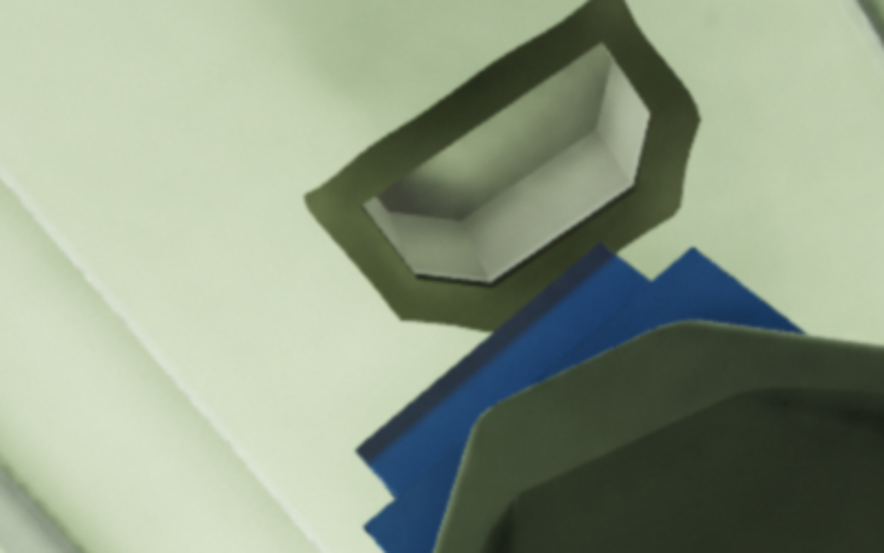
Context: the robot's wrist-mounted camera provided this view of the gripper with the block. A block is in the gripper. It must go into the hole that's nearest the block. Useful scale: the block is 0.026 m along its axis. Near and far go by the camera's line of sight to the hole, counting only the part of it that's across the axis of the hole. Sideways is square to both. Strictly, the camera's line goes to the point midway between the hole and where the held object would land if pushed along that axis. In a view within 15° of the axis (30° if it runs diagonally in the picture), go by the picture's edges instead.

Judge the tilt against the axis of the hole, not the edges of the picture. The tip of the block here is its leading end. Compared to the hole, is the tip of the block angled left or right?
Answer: Left.

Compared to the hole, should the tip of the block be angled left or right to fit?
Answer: Right.

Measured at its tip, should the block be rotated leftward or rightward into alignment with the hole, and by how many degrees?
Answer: Rightward, 11°

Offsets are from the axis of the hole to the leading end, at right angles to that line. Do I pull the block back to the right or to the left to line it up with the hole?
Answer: right

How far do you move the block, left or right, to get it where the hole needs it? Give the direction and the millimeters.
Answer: 5.8 mm right

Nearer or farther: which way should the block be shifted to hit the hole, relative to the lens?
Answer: Farther

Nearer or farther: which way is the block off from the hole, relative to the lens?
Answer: Nearer

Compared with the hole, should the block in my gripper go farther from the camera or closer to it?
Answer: It should go farther from the camera.
